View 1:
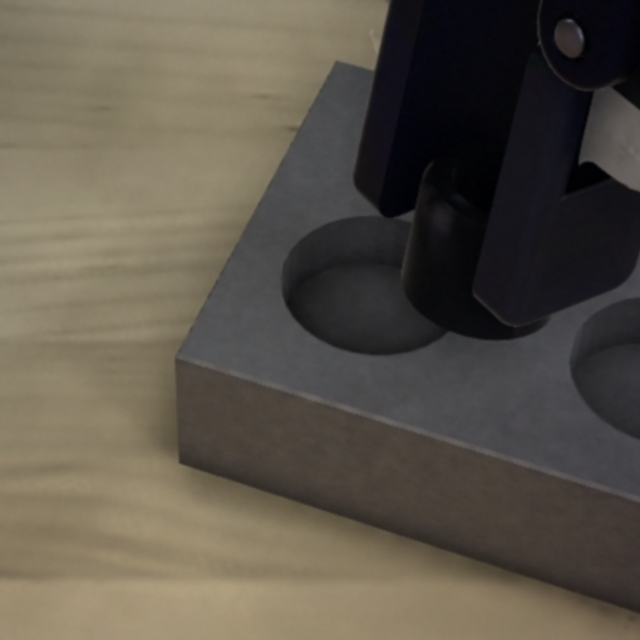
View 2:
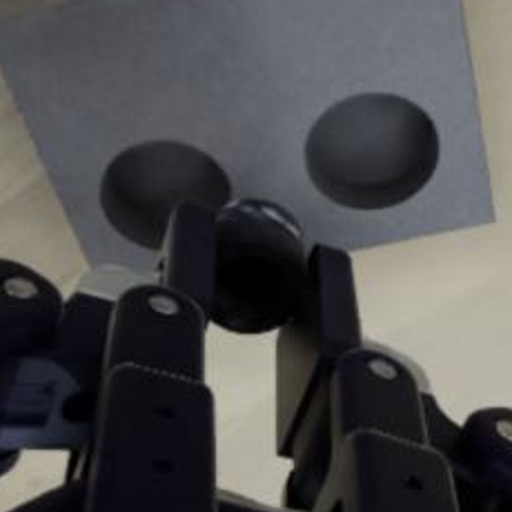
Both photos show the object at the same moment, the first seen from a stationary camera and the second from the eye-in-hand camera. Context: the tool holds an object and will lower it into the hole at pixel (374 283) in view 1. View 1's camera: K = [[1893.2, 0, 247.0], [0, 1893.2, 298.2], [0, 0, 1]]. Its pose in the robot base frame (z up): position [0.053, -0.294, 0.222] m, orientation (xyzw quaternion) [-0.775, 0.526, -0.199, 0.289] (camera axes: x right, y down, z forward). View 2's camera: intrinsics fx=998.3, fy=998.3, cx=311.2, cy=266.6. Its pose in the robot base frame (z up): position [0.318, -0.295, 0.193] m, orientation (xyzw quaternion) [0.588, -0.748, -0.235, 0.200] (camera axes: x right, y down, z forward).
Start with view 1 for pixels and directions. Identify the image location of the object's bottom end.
(479, 287)
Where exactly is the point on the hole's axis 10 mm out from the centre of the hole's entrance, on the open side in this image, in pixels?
(378, 234)
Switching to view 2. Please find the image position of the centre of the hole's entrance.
(166, 198)
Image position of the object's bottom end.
(251, 248)
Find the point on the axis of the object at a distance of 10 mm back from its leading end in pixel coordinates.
(250, 271)
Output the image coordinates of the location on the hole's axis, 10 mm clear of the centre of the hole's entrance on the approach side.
(161, 226)
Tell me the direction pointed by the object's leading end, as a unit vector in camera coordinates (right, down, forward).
[-0.03, -0.45, 0.89]
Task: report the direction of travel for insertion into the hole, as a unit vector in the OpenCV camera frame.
[-0.02, -0.59, 0.81]
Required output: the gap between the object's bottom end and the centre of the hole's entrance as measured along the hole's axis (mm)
13.2
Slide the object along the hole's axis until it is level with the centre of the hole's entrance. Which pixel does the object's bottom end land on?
(253, 210)
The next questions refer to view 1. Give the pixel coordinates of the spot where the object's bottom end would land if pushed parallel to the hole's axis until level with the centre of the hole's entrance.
(469, 351)
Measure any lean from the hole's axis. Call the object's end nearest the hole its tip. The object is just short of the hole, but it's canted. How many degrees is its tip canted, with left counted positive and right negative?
+5°
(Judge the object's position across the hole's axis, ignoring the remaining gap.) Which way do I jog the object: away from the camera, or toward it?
away
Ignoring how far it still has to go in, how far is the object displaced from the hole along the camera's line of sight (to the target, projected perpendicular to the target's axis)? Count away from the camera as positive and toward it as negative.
-10.4 mm
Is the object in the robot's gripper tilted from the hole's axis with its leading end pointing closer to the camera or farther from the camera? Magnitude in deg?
8° closer
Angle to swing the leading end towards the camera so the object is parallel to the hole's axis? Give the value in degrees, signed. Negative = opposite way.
-8
